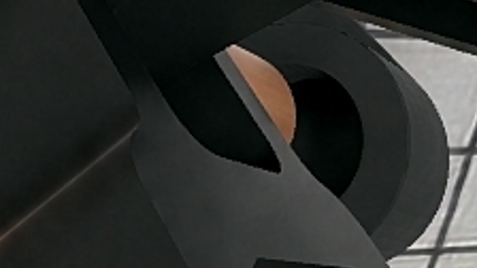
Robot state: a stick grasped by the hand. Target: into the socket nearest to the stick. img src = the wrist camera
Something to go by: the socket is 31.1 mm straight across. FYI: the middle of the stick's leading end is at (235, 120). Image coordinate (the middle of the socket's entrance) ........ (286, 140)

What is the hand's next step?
Move the stick 8.0 mm towards the camera. Then guide it straight in.
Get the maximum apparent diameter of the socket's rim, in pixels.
157 px
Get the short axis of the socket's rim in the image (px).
146 px
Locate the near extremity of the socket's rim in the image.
(359, 166)
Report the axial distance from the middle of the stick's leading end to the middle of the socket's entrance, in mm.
8.1 mm
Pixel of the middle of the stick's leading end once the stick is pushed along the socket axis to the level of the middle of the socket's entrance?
(252, 126)
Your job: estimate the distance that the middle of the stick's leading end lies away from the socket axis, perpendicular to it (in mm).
8.0 mm
